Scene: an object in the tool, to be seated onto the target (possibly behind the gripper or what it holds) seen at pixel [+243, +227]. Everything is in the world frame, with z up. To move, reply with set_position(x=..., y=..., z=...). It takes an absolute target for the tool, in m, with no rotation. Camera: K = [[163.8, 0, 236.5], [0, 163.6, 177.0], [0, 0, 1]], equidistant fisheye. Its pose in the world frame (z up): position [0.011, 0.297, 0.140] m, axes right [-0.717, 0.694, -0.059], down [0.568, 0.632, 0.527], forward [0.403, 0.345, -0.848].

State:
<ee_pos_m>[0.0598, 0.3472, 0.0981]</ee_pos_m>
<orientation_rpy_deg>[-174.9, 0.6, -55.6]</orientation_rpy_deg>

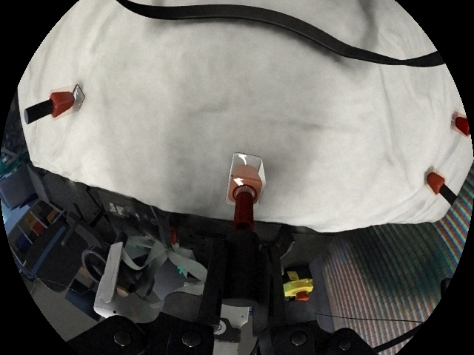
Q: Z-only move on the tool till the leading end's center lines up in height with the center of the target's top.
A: set_position(x=0.0598, y=0.3472, z=0.0862)
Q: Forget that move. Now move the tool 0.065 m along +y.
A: set_position(x=0.0598, y=0.4122, z=0.0981)
